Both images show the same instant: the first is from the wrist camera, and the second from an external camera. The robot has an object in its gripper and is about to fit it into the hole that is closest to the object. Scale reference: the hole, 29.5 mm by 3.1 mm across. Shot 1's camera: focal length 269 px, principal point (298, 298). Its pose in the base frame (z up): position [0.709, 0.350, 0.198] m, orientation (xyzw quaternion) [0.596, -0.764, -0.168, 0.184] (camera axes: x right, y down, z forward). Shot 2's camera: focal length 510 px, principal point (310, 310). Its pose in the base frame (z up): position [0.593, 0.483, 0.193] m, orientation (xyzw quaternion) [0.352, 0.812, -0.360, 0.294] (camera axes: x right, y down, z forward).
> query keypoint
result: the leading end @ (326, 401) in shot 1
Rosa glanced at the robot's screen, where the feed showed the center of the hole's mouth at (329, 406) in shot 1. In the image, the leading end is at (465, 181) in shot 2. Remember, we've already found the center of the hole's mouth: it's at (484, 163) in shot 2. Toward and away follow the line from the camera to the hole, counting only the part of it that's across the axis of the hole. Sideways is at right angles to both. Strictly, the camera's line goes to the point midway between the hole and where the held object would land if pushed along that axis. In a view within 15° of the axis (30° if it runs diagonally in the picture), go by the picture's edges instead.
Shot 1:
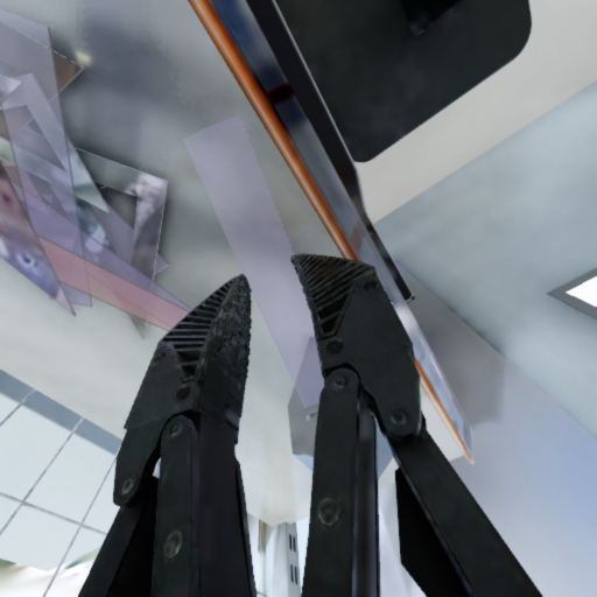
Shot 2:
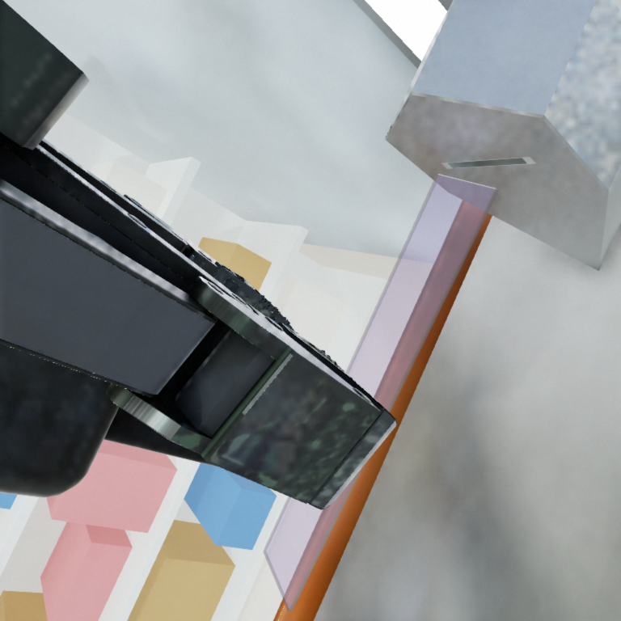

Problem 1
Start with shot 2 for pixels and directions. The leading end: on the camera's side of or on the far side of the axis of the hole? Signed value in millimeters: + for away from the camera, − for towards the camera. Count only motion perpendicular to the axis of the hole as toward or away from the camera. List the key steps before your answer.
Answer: Shot 2: leading end at (465, 181), hole at (484, 163)
Shot 1: leading end at (326, 401), hole at (329, 406)
Let g be the gap along the axis, d the offset away from shot 2's camera, and s the offset to the right in shot 2
s ≈ -2.9 mm
In shot 2 it looks 6.8 mm out along the axis: 0.91 g + 0.42 d = 6.8
In shot 1 it looks 1.1 mm across the axis (right is positive): 0.93 d - 0.36 s = 1.1
Solving: g = 7.4 mm, d = 0.1 mm
=> 0.1
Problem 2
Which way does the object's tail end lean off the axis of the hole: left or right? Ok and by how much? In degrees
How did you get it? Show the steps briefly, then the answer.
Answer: Leading end at (465, 181)
50 mm back along its center line: (398, 323)
If it were straight, that would be at (399, 325)
The difference has a component of 1.9 px left
At about 3.15 px/mm, that's 1.9 / 3.15 = 0.6 mm
Its tail end leans asin(0.6 / 50) = 1° that way, so its leading end points right
=> 1° left
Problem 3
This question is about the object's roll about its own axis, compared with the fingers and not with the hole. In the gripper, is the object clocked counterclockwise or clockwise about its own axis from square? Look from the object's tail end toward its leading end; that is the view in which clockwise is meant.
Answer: Counterclockwise
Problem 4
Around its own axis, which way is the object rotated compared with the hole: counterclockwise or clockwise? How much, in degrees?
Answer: 1° counterclockwise
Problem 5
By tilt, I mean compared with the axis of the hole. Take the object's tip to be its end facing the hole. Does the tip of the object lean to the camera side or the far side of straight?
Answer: It leans to the camera side, by 16°.
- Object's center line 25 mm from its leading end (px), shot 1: (313, 369)
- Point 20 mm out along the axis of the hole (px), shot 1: (313, 388)
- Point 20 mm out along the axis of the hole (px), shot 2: (458, 220)
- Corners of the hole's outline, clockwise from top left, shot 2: (447, 163), (521, 157), (527, 163), (452, 168)
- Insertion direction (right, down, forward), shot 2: [0.43, -0.90, 0.05]
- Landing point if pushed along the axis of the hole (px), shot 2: (475, 160)
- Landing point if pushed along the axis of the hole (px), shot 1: (332, 407)
